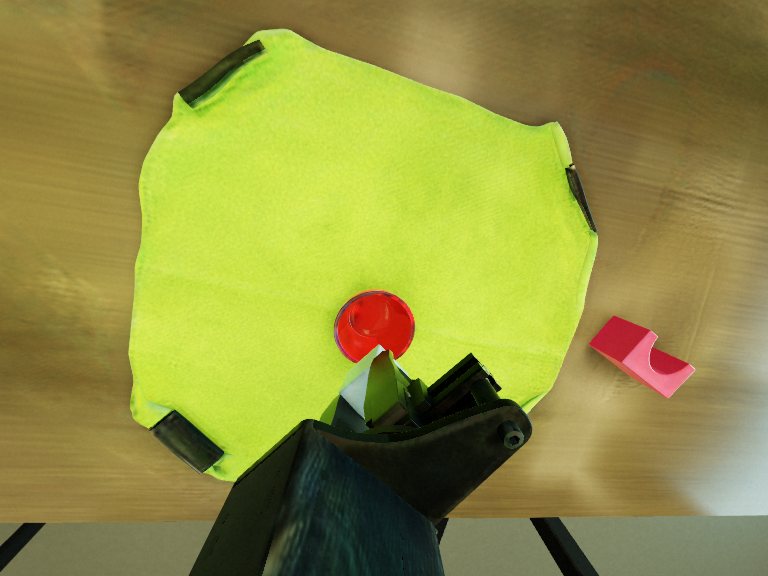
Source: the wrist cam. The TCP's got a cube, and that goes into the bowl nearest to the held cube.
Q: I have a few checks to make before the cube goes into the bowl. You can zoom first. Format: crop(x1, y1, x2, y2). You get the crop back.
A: crop(300, 250, 480, 430)
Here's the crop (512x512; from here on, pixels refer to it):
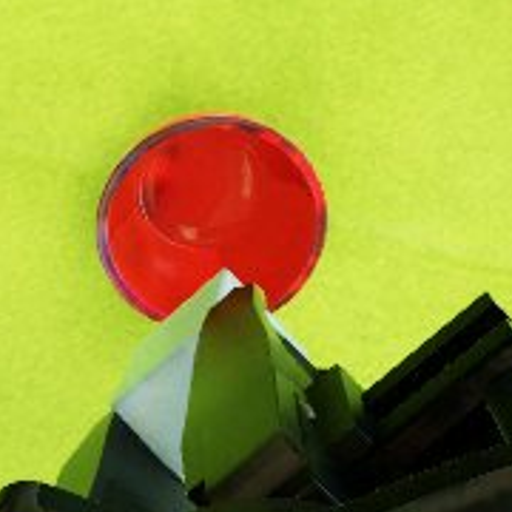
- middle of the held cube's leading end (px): (221, 349)
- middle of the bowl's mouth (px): (214, 229)
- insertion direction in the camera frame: [-0.13, -0.27, 0.95]
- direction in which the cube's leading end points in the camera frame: [0.06, -0.15, 0.99]
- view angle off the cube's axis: 25°
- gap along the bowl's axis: 15.9 mm
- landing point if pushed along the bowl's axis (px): (212, 308)
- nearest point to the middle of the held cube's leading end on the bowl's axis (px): (223, 264)
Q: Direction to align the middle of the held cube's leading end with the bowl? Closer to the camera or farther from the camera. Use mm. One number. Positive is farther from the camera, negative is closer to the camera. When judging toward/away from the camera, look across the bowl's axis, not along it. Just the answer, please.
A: -17.2
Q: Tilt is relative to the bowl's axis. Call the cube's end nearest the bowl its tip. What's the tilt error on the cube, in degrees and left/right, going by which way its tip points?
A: 10° right
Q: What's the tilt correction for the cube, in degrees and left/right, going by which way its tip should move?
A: 10° left
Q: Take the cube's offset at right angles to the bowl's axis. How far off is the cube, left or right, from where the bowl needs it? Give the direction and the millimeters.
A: 4.0 mm left
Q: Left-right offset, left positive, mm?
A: 4.0 mm
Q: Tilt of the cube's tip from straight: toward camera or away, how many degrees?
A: Away, 9°
